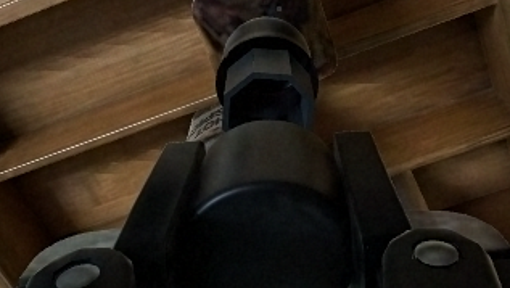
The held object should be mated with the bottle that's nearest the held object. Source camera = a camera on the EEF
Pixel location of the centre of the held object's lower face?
(269, 182)
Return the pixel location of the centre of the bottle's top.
(268, 115)
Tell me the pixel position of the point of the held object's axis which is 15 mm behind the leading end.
(269, 236)
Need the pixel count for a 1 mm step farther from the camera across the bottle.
4.0
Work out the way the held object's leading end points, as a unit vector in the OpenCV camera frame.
[-0.02, -0.37, 0.93]
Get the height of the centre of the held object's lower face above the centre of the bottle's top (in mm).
24.4
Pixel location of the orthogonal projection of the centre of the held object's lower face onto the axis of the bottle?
(270, 175)
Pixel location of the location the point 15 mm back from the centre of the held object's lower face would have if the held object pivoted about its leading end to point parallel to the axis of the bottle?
(271, 236)
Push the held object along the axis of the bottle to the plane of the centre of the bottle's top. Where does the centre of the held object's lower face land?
(268, 121)
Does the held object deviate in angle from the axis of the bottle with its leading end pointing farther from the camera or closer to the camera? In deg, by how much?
0°
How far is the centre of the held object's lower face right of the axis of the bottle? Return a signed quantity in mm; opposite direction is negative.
-0.1
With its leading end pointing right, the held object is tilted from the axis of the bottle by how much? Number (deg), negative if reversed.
1
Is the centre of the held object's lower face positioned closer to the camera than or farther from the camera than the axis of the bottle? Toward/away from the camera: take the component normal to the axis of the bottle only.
Farther
